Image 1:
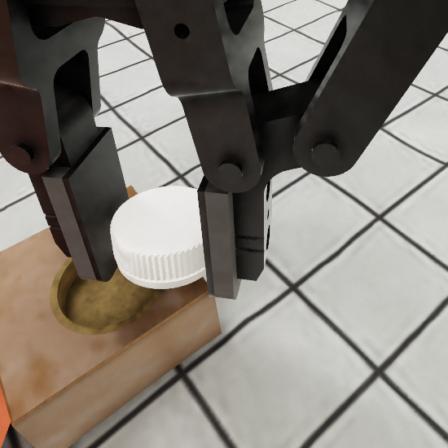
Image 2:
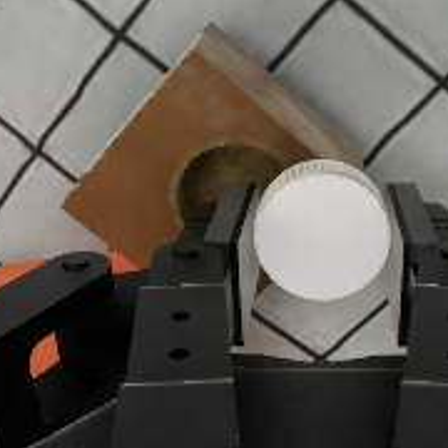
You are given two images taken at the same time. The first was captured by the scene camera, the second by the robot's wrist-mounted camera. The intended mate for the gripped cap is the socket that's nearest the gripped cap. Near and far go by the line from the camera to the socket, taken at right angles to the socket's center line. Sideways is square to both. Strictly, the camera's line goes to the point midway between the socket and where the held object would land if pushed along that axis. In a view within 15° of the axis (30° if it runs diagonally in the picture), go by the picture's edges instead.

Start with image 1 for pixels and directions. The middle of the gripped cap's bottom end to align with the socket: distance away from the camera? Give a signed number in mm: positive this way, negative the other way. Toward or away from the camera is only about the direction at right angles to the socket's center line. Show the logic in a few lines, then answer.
Image 1: leading end at (170, 249), socket at (109, 278)
Image 2: leading end at (322, 221), socket at (237, 201)
Let g be the gap along the axis, d the offset away from image 1's camera, and s the offset to the right in image 1
s ≈ 18.6 mm
In image 1 it looks -0.5 mm out along the axis: 0.62 g + 0.78 d - 0.08 s = -0.5
In image 2 it looks -0.2 mm out along the axis: 0.47 g - 0.55 d - 0.69 s = -0.2
Solving: g = 14.7 mm, d = -10.4 mm
Answer: +10.4
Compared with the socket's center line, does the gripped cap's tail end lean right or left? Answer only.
Right
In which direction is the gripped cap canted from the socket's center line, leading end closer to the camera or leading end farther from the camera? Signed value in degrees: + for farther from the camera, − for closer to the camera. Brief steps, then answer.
Leading end at (170, 249)
10 mm back along its center line: (166, 221)
If it were straight, that would be at (164, 226)
The difference has a component of 4.5 px farther from the camera
At about 2.83 px/mm, that's 4.5 / 2.83 = 1.6 mm
Its tail end leans asin(1.6 / 10) = 9° that way, so its leading end points closer to the camera
Answer: -9
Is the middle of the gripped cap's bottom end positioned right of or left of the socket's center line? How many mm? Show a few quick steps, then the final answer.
Leading end at (170, 249), socket at (109, 278)
Gap along the axis ≈ 14.8 mm
Pushed straight in, it lands at (178, 279)
Its miss has a component of 64.7 px right
Scale that way ≈ 3.49 px/mm
Offset = 64.7 / 3.49 = 18.5 mm
Answer: 18.5 mm right
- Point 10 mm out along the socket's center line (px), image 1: (100, 259)
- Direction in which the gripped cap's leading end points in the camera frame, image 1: [0.02, 0.89, 0.46]
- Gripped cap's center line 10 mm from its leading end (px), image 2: (322, 235)
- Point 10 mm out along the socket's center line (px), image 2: (233, 221)
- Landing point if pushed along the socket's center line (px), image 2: (322, 192)
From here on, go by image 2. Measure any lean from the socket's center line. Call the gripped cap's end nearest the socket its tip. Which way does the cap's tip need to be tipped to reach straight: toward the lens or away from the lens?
Toward the lens, by 12°.
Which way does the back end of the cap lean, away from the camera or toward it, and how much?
Toward the camera, 12 degrees.
